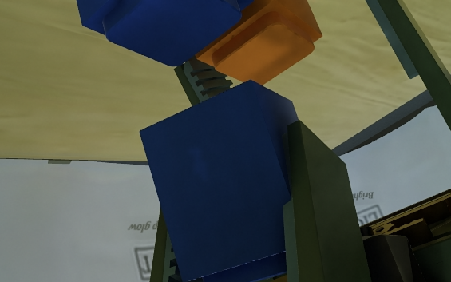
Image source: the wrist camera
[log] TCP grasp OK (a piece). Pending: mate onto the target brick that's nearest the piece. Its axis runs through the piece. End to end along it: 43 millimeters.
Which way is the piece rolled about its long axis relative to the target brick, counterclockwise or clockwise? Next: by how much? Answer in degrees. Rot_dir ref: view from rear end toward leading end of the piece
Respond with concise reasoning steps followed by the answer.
Across its leading end, its midline runs from (172, 136) to (274, 91)
Matched to the target brick, that would run from (177, 136) to (270, 89)
So it's rolled about 9° clockwise
Final answer: clockwise, 9 degrees
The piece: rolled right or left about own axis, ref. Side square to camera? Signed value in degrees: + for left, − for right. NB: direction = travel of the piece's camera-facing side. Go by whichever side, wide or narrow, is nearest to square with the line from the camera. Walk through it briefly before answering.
Across its leading end, its midline runs from (172, 136) to (274, 91)
Square to the camera, that would run from (164, 132) to (277, 96)
So it's rolled about 22° left
Final answer: 22
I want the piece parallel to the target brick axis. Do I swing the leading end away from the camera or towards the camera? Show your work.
Leading end at (221, 114)
30 mm back along its center line: (255, 221)
If it were straight, that would be at (255, 218)
The difference has a component of 4.8 px away from the camera
At about 0.87 px/mm, that's 4.8 / 0.87 = 5.5 mm
Its rear end leans asin(5.5 / 30) = 11° that way, so its leading end points towards the camera
Final answer: away
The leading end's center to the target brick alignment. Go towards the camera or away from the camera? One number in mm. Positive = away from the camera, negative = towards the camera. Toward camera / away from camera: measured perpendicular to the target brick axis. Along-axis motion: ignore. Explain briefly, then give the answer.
Leading end at (221, 114), target brick at (176, 27)
Gap along the axis ≈ 20.0 mm
Pushed straight on, it lands at (201, 53)
Its miss has a component of 32.5 px away from the camera
Scale that way ≈ 2.25 px/mm
Offset = 32.5 / 2.25 = 14.4 mm
Final answer: -14.4
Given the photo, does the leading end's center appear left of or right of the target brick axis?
right
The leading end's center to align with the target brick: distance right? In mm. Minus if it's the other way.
-4.1
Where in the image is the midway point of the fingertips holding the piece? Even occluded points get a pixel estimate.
(252, 175)
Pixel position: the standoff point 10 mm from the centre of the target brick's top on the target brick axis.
(186, 59)
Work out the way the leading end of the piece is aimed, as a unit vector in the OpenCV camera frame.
[-0.31, -0.94, 0.16]
